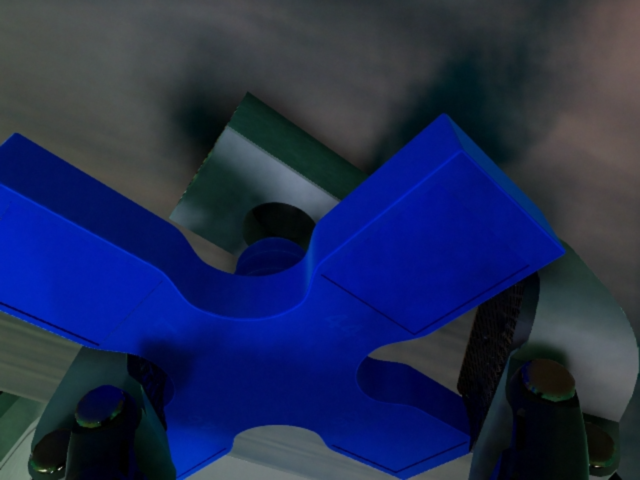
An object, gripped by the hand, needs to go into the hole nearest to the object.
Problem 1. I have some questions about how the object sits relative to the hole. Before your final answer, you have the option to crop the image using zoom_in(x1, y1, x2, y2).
zoom_in(110, 110, 440, 440)
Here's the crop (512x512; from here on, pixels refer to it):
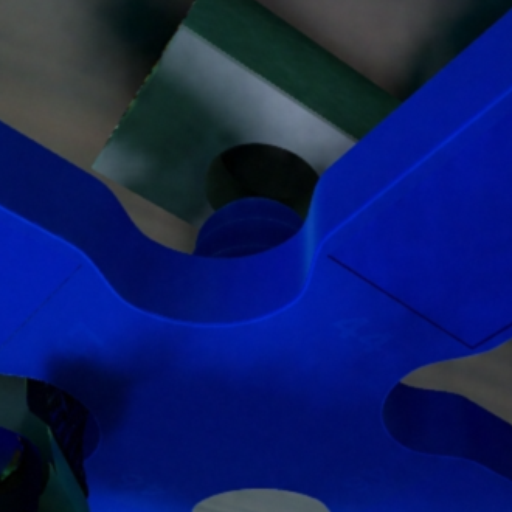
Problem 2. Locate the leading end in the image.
[258, 229]
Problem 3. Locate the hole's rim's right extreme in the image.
[322, 209]
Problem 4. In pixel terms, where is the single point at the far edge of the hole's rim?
[252, 235]
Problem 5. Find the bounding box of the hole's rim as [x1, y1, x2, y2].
[204, 143, 324, 237]
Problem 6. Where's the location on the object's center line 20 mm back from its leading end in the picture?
[251, 311]
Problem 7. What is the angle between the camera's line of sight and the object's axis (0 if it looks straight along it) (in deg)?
43
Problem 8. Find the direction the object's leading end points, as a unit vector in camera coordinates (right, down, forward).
[-0.01, -0.65, 0.76]
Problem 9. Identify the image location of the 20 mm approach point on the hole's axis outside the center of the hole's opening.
[242, 269]
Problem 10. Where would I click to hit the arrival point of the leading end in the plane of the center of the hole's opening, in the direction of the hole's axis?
[263, 213]
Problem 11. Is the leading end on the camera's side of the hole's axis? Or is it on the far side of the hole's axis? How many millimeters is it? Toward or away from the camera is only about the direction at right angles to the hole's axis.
5.1 mm to the far side
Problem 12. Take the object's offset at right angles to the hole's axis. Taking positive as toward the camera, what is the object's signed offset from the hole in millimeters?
-5.1 mm
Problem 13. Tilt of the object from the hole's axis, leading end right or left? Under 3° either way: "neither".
left
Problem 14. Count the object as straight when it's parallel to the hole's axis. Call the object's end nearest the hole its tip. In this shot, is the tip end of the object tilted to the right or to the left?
It's tilted to the left.
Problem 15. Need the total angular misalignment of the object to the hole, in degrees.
7
